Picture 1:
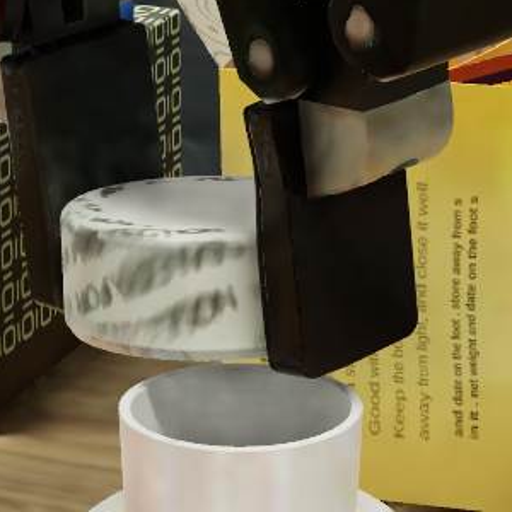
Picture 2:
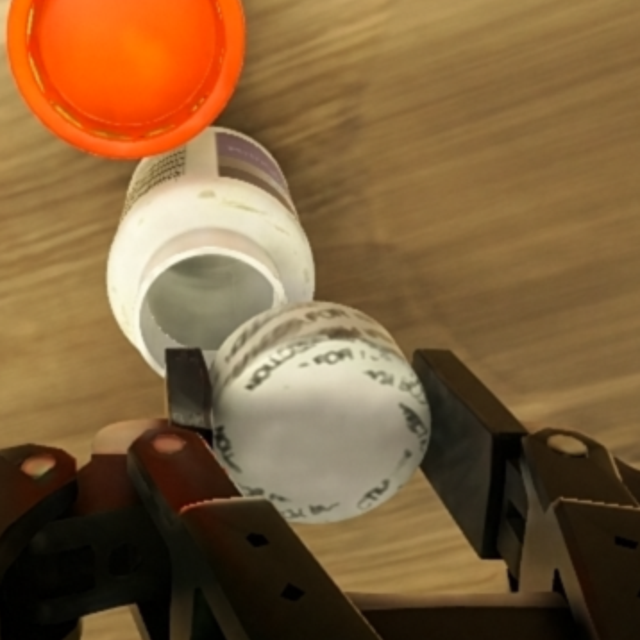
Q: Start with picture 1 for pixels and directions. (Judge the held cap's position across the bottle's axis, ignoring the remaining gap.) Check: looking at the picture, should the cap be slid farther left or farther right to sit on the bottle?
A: Farther right
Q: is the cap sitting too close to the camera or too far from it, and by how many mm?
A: too far from the camera, 21.6 mm
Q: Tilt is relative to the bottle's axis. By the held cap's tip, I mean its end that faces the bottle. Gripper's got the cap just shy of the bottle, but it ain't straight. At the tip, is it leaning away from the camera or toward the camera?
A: Toward
